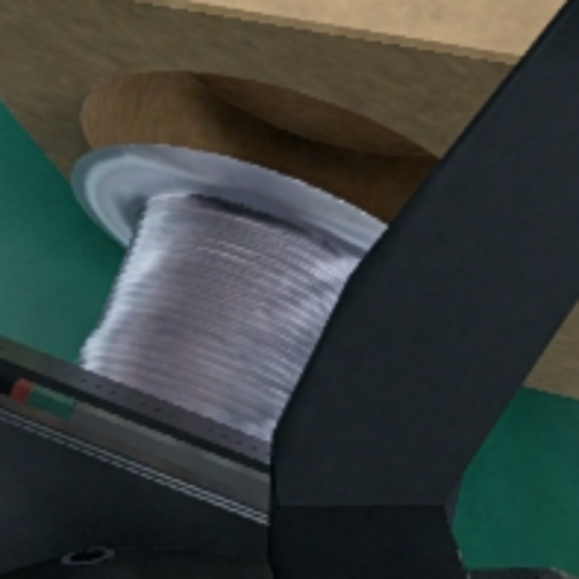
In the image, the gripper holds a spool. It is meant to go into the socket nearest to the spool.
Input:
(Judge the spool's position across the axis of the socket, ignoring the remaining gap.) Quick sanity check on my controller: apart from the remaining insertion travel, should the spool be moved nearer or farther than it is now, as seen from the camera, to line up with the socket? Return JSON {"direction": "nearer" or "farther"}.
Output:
{"direction": "nearer"}

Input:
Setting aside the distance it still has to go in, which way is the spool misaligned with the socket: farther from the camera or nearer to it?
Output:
Farther

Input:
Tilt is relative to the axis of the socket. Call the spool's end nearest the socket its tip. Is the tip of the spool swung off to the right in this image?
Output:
Yes.

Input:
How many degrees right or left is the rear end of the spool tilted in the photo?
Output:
3° left.

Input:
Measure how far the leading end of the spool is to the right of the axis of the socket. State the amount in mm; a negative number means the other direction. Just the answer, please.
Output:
-0.5

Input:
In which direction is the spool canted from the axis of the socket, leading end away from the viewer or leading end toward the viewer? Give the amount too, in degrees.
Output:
2 degrees away

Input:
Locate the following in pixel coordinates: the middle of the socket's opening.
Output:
(285, 192)

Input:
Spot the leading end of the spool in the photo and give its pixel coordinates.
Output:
(262, 250)

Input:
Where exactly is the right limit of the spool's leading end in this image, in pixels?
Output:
(449, 324)

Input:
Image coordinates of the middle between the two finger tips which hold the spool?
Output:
(148, 542)

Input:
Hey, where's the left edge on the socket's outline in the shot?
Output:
(80, 121)

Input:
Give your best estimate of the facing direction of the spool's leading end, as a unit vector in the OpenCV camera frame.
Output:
[0.34, -0.90, 0.28]

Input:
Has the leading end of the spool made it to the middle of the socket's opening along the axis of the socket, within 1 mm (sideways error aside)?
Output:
no

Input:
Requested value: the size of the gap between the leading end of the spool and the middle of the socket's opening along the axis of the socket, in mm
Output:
6.9

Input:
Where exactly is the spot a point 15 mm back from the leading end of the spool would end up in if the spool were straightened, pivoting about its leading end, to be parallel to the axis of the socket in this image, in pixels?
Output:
(234, 333)

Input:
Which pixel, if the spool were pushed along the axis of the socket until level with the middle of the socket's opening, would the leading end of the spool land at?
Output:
(274, 213)
